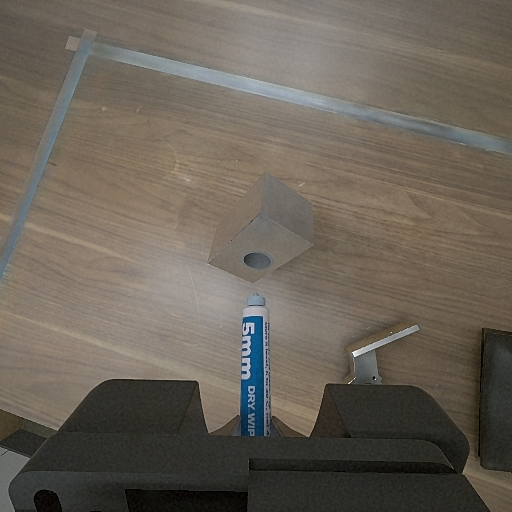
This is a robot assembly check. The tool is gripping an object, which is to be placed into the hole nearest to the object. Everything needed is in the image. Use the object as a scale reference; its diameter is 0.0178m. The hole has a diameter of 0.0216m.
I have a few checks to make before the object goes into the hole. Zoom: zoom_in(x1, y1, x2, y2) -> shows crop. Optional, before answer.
zoom_in(150, 200, 370, 420)
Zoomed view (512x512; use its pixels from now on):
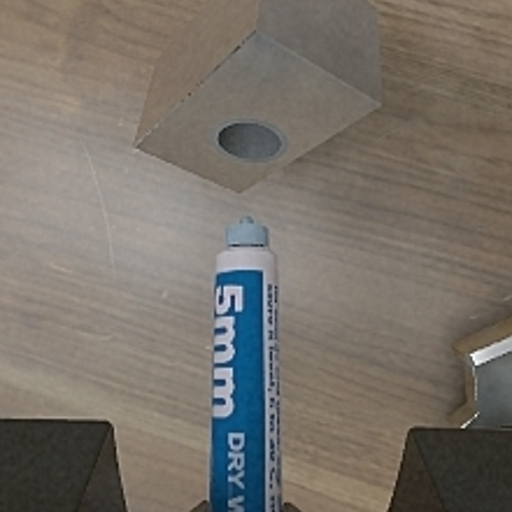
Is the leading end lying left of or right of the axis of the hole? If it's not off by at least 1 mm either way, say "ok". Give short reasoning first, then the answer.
Leading end at (246, 215), hole at (249, 141)
Gap along the axis ≈ 31.1 mm
Pushed straight in, it lands at (256, 131)
Its miss has a component of 6.3 px right
Scale that way ≈ 2.99 px/mm
Offset = 6.3 / 2.99 = 2.1 mm
Final answer: Right
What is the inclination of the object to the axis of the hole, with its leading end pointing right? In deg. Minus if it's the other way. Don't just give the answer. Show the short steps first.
Leading end at (246, 215)
50 mm back along its center line: (246, 403)
If it were straight, that would be at (225, 398)
The difference has a component of 21.8 px right
At about 3.98 px/mm, that's 21.8 / 3.98 = 5.5 mm
Its back end leans asin(5.5 / 50) = 6° that way, so its leading end points left
Final answer: -6
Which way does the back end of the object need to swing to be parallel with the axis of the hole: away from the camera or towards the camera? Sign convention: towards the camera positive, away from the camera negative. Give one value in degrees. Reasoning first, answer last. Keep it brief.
If it were straight, the object would be seen about 63° from end-on
It's seen about 73° from end-on
Its back end leans 73 - 63 = 10° away from the camera, so its leading end points towards the camera
Final answer: 10
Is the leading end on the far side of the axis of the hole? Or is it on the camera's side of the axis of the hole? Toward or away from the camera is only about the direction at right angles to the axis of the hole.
Camera's side
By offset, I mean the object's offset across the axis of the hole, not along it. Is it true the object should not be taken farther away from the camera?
No
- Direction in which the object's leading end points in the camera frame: [0.00, -0.90, 0.43]
